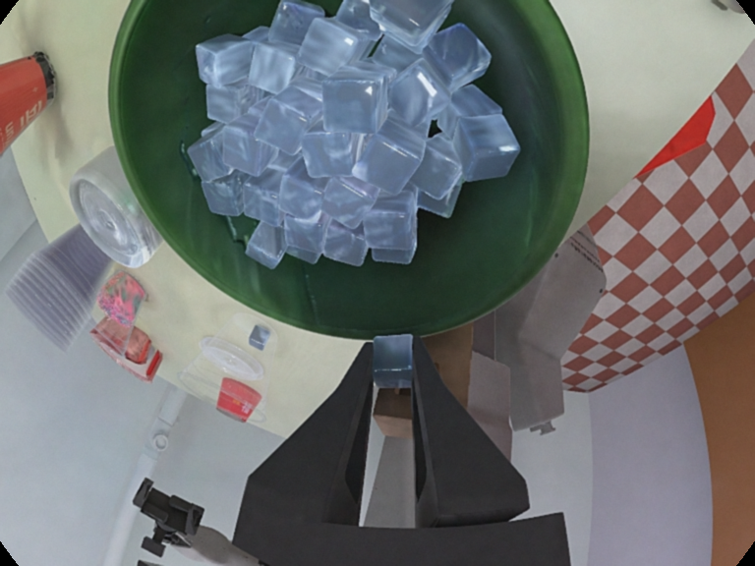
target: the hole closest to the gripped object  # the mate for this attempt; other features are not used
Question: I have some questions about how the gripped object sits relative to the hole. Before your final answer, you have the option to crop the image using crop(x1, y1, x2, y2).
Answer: crop(340, 320, 500, 480)
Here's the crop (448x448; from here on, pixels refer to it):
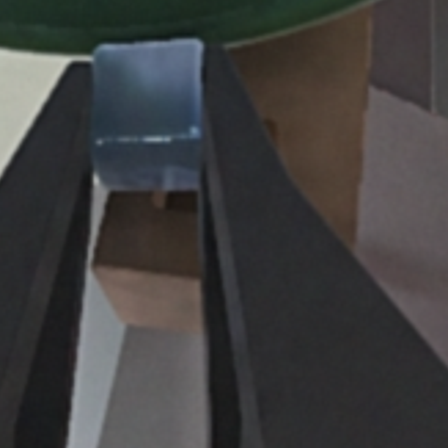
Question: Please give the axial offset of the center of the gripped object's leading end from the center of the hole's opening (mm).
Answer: 9.1
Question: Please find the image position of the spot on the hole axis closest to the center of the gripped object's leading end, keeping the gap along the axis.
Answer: [213, 138]
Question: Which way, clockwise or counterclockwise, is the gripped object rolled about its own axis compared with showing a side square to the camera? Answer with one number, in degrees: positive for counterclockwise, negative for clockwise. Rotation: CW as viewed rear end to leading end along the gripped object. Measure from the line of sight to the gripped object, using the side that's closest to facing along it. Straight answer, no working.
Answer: -18
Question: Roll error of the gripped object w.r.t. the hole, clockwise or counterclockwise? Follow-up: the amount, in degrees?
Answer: 9° counterclockwise
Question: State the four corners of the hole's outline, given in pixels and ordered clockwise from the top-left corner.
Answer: [171, 109], [281, 119], [267, 220], [150, 207]
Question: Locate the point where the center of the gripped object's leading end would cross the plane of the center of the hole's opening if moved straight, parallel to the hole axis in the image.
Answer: [167, 167]
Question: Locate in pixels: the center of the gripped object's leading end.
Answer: [161, 143]
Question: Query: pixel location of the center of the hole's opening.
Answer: [217, 163]
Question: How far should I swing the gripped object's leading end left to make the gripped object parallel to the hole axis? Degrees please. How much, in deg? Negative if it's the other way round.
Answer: +2
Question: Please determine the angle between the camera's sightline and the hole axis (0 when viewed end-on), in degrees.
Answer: 27
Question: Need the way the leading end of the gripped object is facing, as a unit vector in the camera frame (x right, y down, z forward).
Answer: [0.20, 0.67, 0.72]
